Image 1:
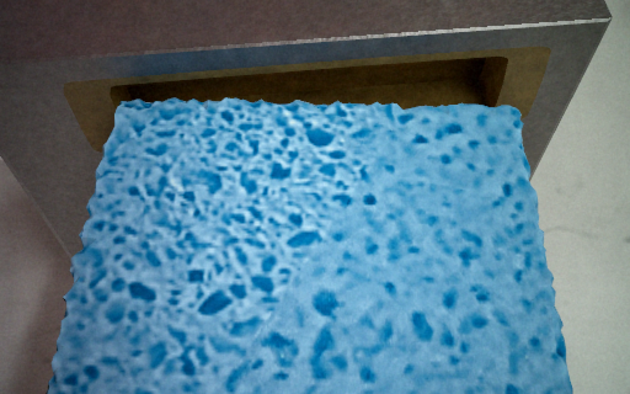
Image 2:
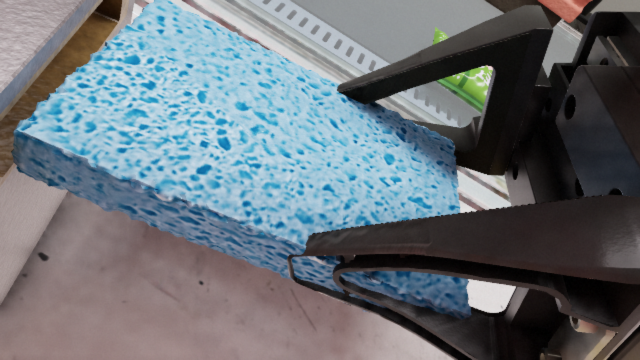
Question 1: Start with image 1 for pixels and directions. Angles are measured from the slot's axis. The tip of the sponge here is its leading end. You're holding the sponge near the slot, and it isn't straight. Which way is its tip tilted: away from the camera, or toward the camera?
away

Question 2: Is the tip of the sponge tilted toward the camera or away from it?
away

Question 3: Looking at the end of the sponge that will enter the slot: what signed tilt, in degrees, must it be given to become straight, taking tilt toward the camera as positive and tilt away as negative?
2°

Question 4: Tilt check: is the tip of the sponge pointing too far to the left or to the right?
right

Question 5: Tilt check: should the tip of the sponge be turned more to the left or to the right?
left

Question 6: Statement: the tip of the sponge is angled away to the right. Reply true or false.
true
